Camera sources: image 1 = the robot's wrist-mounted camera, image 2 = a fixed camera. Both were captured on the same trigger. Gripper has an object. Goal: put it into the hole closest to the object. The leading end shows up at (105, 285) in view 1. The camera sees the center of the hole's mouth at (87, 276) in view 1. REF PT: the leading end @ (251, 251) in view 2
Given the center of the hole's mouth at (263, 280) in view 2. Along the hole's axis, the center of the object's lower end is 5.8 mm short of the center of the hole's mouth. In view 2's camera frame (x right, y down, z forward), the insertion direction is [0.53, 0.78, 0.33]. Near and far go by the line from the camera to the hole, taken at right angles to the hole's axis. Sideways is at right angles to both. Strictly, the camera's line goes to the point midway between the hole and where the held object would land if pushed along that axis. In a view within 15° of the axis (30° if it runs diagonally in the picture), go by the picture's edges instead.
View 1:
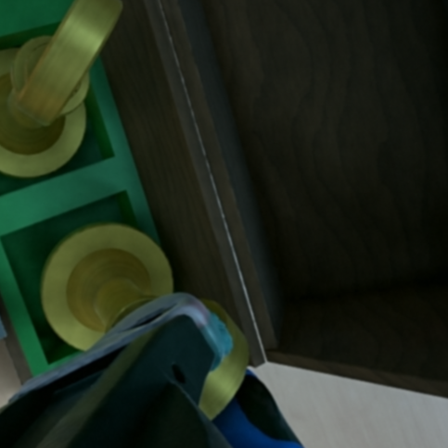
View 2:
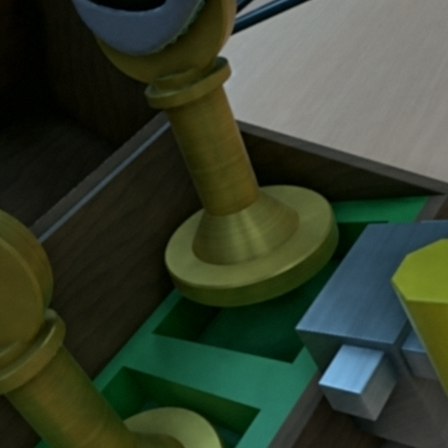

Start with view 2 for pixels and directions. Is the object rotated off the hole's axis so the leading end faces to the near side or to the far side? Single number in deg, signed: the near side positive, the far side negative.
-5
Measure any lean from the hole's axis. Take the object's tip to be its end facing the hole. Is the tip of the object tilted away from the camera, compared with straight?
Yes
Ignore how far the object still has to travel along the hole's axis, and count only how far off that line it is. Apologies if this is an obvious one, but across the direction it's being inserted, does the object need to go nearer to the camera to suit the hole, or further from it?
nearer
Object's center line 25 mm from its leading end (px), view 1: (125, 310)
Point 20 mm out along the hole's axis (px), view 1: (108, 284)
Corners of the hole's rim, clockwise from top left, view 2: (243, 225), (390, 220), (292, 364), (150, 333)
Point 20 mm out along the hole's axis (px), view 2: (223, 213)
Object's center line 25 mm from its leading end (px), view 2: (217, 161)
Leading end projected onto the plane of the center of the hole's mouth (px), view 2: (262, 269)
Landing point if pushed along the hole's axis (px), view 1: (99, 283)
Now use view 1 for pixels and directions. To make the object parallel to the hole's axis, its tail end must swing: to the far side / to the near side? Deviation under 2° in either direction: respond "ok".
Far side
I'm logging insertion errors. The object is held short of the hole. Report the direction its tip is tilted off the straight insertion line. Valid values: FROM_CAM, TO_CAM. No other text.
FROM_CAM
